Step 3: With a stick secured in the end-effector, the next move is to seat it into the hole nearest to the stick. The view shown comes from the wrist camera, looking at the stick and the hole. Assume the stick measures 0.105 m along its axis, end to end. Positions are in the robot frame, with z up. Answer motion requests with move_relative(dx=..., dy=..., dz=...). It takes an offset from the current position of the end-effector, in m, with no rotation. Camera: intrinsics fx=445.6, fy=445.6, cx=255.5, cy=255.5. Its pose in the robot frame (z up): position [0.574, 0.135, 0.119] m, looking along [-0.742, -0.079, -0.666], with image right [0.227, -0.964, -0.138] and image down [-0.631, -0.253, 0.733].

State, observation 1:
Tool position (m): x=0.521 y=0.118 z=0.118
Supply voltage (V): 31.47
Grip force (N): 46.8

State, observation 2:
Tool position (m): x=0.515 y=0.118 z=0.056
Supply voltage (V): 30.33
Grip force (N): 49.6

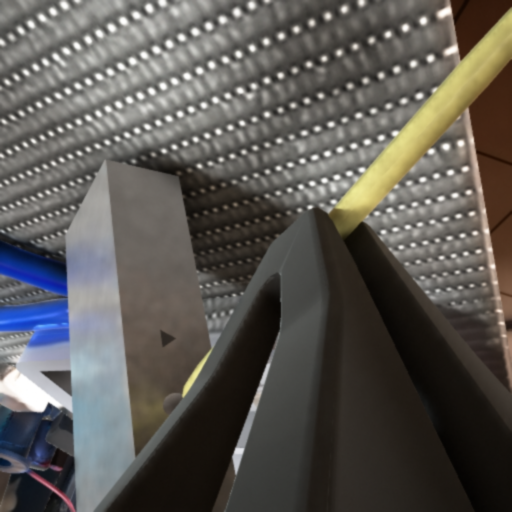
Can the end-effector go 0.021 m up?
move_relative(dx=0.000, dy=0.000, dz=0.021)

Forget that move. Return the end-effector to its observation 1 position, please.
move_relative(dx=0.006, dy=0.000, dz=0.062)

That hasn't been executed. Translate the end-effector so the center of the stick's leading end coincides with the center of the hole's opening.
move_relative(dx=-0.005, dy=0.002, dz=0.001)
